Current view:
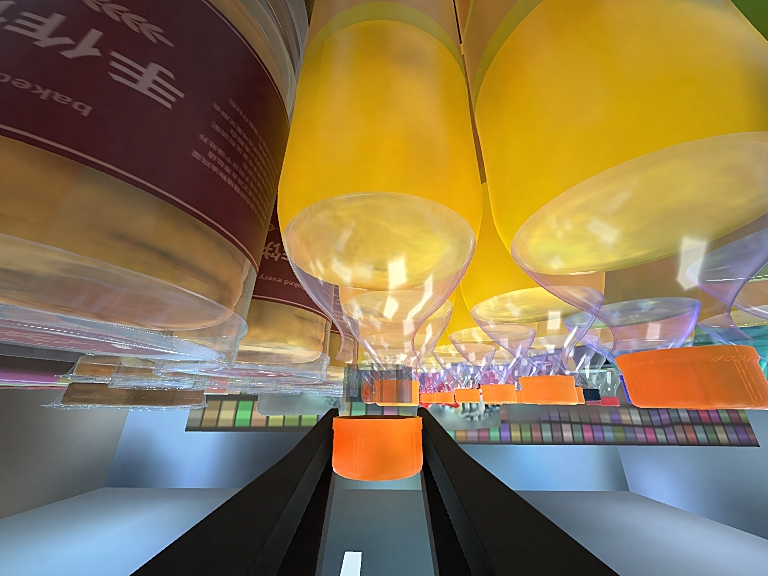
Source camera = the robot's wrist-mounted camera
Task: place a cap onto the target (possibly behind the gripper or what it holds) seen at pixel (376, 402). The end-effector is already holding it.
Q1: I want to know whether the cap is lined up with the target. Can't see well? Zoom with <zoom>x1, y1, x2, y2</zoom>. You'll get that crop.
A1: <zoom>280, 370, 440, 530</zoom>
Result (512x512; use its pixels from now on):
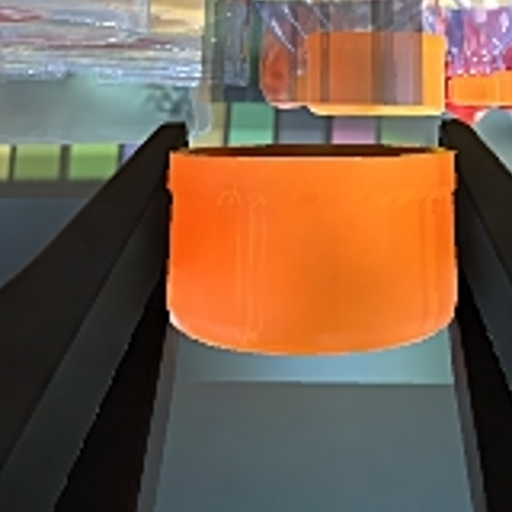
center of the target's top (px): [309, 104]
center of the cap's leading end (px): [313, 150]
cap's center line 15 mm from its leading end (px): [312, 308]
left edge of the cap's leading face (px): [170, 151]
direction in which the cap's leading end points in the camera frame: [0.00, -0.92, 0.38]
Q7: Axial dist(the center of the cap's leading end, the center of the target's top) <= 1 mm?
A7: no
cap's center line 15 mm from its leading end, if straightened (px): [310, 308]
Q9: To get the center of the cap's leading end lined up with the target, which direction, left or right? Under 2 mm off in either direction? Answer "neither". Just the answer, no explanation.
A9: neither
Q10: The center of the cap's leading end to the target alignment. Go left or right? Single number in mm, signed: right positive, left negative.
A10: -0.5
